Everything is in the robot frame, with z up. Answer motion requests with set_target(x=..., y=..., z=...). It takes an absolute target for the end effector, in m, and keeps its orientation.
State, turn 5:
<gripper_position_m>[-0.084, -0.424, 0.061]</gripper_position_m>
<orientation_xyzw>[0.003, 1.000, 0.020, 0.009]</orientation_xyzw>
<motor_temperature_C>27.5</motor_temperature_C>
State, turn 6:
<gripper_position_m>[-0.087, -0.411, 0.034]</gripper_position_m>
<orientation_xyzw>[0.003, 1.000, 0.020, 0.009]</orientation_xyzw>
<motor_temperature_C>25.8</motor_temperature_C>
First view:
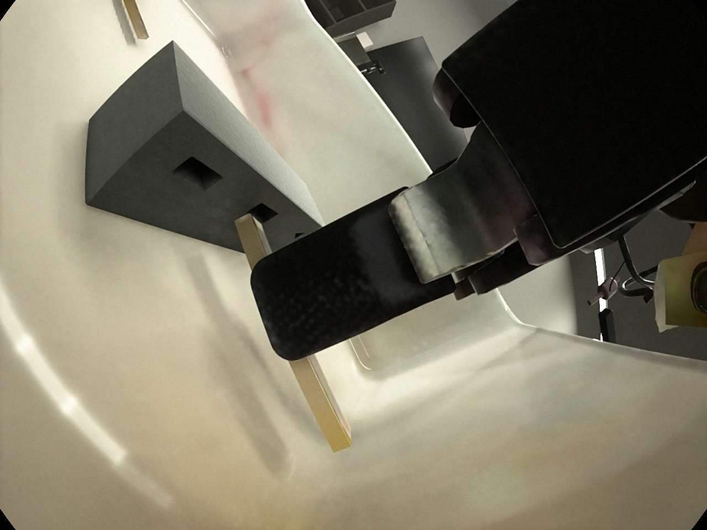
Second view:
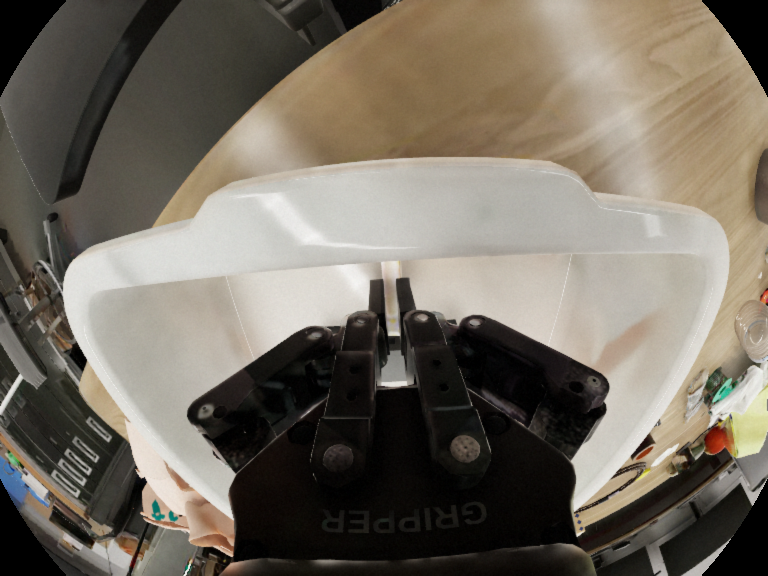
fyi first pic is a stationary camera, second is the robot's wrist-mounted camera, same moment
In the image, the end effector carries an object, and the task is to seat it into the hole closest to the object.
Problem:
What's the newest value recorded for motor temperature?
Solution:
25.8 C
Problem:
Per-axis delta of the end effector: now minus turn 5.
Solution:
[-0.003, 0.013, -0.027]
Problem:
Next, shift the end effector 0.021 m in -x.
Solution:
set_target(x=-0.108, y=-0.411, z=0.034)
